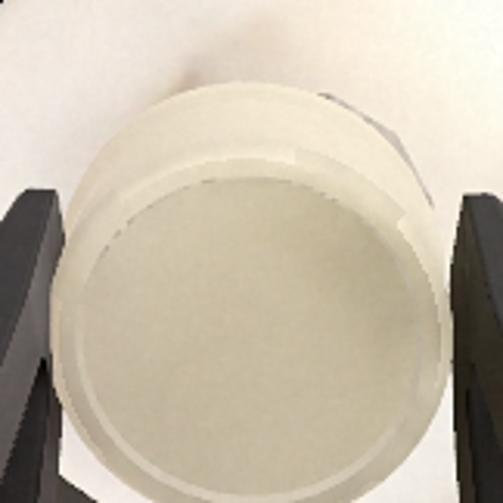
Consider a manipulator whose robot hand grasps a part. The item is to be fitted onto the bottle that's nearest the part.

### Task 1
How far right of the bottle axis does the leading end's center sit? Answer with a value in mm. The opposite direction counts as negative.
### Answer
-4.2

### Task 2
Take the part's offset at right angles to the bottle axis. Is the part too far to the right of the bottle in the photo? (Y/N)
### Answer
N

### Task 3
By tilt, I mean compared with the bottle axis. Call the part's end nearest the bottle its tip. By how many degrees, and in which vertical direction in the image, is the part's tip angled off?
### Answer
11° up

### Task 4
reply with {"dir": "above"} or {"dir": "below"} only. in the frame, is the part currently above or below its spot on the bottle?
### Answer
{"dir": "below"}

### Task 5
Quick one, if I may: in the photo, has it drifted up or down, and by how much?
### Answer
Down, 2.7 mm

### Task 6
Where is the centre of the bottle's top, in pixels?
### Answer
(290, 234)

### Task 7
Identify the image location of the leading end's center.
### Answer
(252, 264)

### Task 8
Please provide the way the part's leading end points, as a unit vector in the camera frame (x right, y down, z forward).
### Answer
[-0.03, -0.19, 0.98]

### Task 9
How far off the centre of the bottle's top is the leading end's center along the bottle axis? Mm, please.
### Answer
Unclear from nearly end-on: about 0 to 17 mm. A side view would help.

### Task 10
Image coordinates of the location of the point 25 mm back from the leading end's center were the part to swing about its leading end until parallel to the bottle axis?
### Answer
(250, 292)

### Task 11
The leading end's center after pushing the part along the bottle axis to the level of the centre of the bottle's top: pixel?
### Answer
(252, 259)

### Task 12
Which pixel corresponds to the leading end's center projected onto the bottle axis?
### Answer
(291, 239)
